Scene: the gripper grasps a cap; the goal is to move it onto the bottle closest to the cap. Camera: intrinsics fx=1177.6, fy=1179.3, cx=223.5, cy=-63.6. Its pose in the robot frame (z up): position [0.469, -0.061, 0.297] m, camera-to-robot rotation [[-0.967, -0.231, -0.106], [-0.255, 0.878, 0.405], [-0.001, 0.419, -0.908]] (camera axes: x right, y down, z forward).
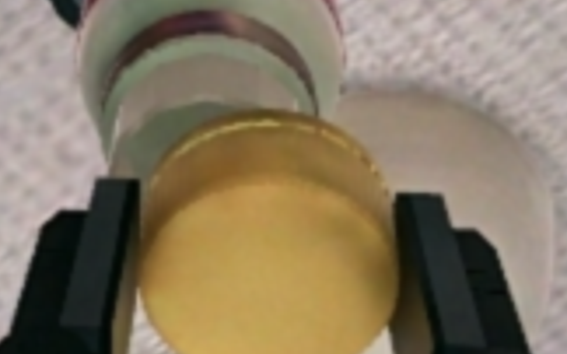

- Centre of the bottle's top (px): [208, 182]
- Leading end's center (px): [267, 213]
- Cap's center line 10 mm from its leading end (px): [267, 254]
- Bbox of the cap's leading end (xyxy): [144, 108, 391, 309]
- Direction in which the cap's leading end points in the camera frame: [0.03, -0.42, 0.91]
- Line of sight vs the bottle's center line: 37°
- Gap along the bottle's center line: 8 mm
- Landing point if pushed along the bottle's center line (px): [265, 181]
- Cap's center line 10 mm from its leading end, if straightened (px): [269, 254]

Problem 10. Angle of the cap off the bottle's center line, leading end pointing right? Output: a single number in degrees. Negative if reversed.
1

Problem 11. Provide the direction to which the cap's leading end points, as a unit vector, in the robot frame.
[-0.03, 0.00, -1.00]

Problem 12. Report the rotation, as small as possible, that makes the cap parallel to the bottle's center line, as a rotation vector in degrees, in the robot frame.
[0, -1, 0]

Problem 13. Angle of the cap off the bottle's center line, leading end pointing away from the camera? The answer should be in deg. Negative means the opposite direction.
0

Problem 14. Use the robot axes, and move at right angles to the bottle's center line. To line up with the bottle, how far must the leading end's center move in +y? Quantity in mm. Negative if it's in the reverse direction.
3

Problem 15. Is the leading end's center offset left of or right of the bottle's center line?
Right

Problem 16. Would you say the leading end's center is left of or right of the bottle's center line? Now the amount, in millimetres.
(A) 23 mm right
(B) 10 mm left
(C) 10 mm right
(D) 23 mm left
C
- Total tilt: 1°
